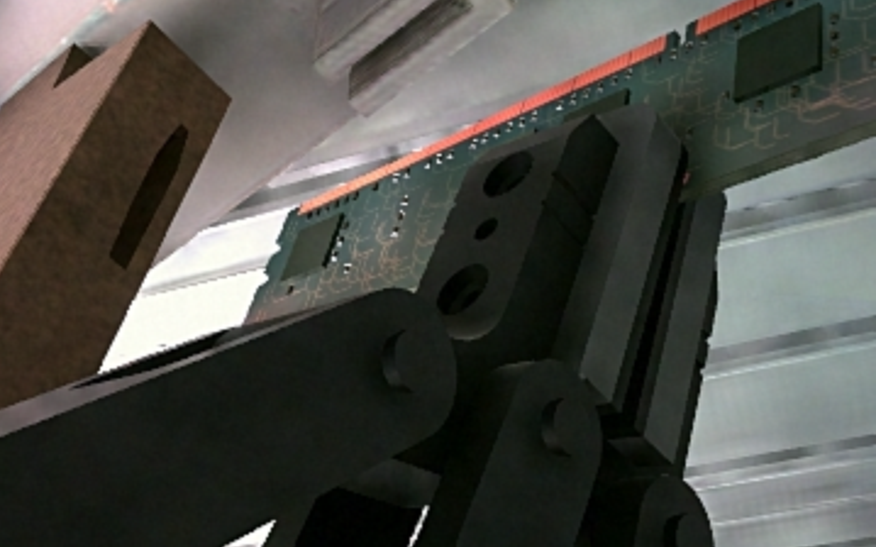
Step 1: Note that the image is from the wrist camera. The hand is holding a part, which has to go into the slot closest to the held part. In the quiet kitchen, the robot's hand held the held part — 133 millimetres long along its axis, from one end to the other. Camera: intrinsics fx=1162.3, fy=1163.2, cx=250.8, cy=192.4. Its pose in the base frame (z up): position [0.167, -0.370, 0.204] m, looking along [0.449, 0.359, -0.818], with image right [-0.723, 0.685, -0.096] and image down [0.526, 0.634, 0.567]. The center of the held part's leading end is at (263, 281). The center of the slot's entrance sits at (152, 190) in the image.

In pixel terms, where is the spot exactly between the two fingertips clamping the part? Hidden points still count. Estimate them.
(600, 209)
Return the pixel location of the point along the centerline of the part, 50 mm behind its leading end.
(519, 175)
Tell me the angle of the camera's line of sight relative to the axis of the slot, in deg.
44.2°
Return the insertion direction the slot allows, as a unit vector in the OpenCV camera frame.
[-0.67, 0.34, 0.66]
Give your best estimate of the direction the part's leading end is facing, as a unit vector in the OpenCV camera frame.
[-0.65, 0.33, 0.68]
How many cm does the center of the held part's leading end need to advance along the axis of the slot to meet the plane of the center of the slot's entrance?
1.18 cm
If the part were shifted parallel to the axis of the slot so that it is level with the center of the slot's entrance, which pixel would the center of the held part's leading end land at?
(215, 302)
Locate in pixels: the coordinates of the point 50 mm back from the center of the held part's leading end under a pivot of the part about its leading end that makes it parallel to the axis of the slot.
(521, 169)
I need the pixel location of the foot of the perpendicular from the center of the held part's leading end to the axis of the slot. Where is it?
(197, 165)
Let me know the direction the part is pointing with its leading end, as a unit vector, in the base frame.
[0.95, 0.00, -0.31]
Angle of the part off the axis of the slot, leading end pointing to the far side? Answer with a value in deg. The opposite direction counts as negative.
1.5
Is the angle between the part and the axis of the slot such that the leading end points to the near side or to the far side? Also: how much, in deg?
far side, 1.5°
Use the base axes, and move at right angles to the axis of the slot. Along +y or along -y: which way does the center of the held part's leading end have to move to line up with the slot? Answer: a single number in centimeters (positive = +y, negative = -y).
-1.91
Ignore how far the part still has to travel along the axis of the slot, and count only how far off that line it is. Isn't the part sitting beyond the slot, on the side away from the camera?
Yes
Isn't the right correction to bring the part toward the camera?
Yes
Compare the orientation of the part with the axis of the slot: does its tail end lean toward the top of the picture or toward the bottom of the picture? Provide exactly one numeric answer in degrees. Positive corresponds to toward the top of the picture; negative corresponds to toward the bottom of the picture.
-0.6
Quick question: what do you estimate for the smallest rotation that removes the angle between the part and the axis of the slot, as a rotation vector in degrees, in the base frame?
[0, -2, 0]
